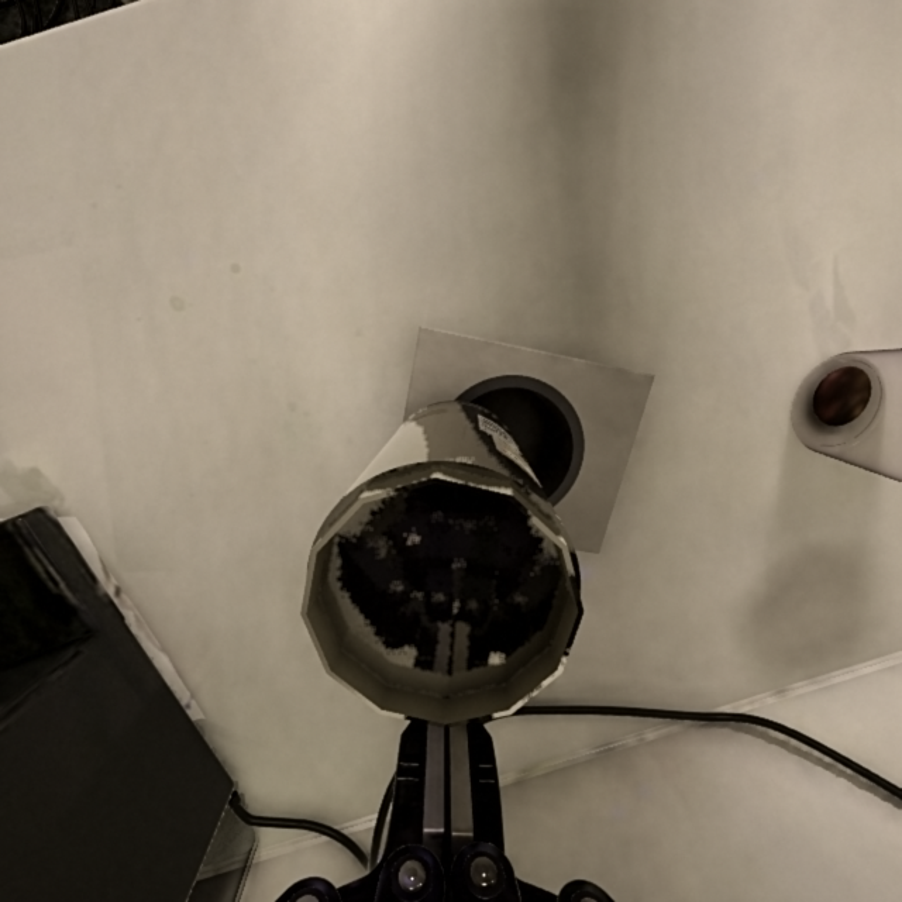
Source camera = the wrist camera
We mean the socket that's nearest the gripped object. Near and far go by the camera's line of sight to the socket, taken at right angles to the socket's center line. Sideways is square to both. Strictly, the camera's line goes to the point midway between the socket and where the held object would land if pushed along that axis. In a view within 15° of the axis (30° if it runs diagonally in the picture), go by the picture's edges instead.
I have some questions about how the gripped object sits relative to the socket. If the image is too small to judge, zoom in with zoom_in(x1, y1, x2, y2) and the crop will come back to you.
zoom_in(290, 290, 730, 730)
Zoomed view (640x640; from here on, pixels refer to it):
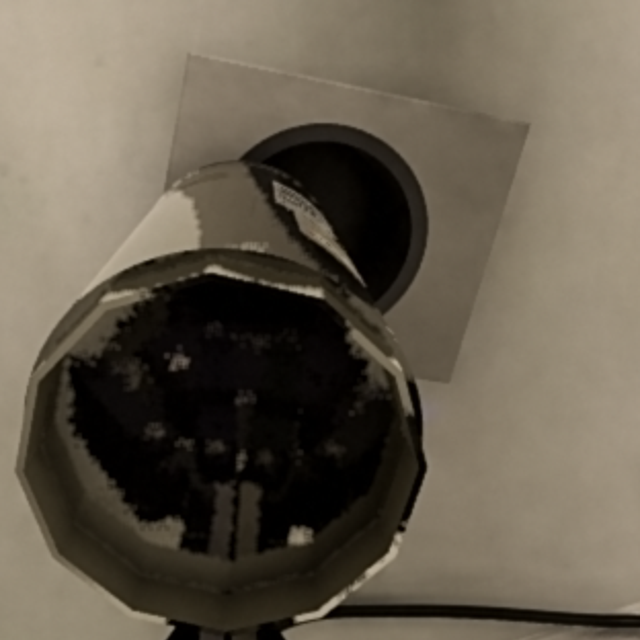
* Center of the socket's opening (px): [318, 236]
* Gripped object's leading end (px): [237, 256]
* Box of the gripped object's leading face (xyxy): [141, 160, 333, 344]
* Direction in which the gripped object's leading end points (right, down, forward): [0.03, -0.24, 0.97]
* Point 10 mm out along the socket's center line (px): [324, 243]
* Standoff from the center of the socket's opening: 6.6 mm
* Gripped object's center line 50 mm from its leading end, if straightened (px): [250, 303]
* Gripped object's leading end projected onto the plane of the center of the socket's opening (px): [235, 251]
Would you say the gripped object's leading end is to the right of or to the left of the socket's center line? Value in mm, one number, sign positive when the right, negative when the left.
-31.5
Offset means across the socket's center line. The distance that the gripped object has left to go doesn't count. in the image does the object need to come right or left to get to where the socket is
right
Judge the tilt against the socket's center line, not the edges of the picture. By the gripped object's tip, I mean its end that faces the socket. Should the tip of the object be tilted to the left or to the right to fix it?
The tip should be tilted to the left.
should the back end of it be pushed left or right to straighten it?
right
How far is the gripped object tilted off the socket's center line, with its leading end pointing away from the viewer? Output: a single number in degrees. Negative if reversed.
+3
